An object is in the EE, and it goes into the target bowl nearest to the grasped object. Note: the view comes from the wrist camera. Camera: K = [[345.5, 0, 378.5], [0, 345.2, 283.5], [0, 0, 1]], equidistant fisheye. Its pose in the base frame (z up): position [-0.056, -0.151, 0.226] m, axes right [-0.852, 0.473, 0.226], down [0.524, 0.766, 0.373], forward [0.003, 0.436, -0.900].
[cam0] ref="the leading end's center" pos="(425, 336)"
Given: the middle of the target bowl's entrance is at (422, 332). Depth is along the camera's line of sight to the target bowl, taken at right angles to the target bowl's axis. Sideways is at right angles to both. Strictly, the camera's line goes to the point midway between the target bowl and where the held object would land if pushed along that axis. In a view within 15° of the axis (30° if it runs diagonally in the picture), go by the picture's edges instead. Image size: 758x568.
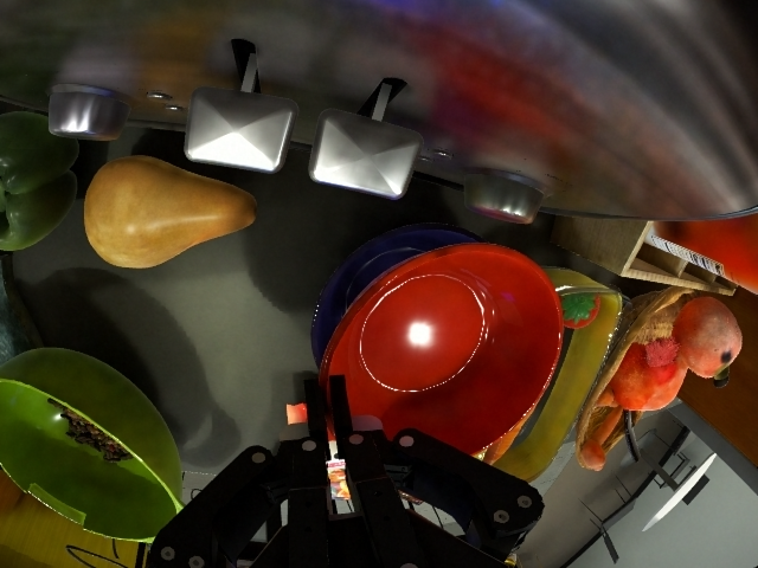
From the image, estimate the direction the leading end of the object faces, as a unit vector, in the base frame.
[0.04, 0.03, -1.00]
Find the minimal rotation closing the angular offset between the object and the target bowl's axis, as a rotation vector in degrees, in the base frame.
[-2, 2, 0]
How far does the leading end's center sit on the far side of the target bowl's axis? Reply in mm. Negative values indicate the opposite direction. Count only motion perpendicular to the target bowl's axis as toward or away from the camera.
-1
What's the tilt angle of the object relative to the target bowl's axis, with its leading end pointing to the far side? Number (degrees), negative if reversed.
2
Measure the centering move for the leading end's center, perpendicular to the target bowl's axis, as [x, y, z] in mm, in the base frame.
[-0.1, 0.5, 0.0]
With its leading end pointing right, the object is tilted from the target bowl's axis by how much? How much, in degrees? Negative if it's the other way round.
-2
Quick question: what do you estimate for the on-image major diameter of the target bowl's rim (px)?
206 px
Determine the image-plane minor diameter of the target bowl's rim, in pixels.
168 px
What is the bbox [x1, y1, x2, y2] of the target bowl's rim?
[316, 229, 512, 411]
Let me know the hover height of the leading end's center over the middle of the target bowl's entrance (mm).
6 mm
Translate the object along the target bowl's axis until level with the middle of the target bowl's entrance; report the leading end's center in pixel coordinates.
(422, 332)
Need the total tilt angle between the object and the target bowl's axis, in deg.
3°
